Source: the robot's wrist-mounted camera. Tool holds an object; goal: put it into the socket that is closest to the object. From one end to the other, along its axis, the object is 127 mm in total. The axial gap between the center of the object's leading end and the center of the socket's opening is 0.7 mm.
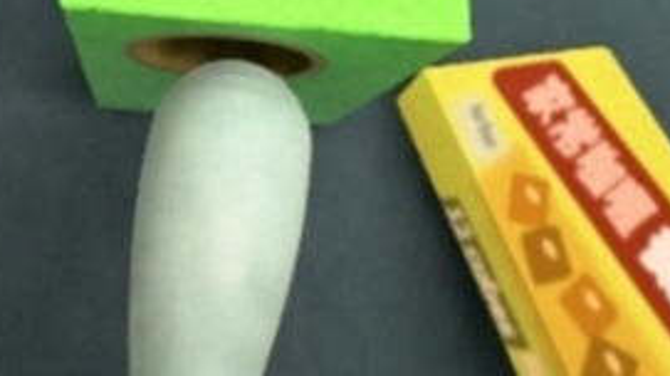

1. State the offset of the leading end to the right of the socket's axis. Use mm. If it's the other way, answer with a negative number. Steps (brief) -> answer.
Leading end at (242, 64), socket at (225, 59)
Gap along the axis ≈ 0.7 mm
Pushed straight in, it lands at (242, 60)
Its miss has a component of 16.8 px to the right
Scale that way ≈ 4.78 px/mm
Offset = 16.8 / 4.78 = 3.5 mm
Final answer: 3.5
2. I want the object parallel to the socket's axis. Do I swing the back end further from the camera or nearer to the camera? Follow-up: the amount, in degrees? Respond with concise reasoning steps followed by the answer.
If it were straight, the object would be seen about 77° from end-on
It's seen about 69° from end-on
Its back end leans 77 - 69 = 8° nearer to the camera, so its leading end points further from the camera
Final answer: further, 8 deg
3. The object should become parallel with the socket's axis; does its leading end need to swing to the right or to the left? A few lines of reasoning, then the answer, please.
Leading end at (242, 64)
50 mm back along its center line: (199, 334)
If it were straight, that would be at (227, 336)
The difference has a component of 27.6 px to the left
At about 5.62 px/mm, that's 27.6 / 5.62 = 4.9 mm
Its back end leans asin(4.9 / 50) = 6° that way, so its leading end points to the right
Final answer: left
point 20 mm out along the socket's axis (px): (219, 159)
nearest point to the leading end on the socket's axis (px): (225, 62)
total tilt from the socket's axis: 10 deg
